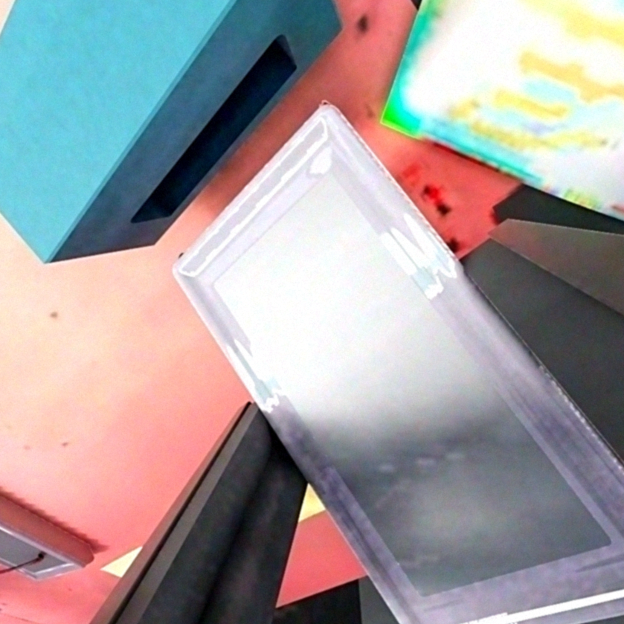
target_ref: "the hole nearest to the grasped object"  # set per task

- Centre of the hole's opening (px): (211, 145)
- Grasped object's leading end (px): (244, 187)
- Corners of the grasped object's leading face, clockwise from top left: (320, 96), (328, 105), (188, 254), (175, 255)
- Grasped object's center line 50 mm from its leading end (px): (359, 348)
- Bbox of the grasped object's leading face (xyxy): [175, 96, 328, 255]
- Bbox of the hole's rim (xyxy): [130, 37, 296, 221]
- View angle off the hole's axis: 64°
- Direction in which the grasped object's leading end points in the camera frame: [-0.58, -0.81, 0.13]
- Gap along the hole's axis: 13.5 mm
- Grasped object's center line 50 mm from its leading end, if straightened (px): (366, 336)
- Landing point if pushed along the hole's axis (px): (210, 146)
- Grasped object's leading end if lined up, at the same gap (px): (245, 187)
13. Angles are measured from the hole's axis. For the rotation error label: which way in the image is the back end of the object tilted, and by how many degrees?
Left, 4°
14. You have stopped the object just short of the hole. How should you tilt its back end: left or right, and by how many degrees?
Right, 4°
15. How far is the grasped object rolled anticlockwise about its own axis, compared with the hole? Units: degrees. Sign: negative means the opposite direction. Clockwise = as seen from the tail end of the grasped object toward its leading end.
+1
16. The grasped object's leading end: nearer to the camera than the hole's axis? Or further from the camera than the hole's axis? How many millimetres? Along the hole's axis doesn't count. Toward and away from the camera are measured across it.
Nearer, 0.2 mm
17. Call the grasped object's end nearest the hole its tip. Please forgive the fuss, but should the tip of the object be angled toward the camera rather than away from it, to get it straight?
Yes
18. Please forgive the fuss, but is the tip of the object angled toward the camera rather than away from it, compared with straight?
No
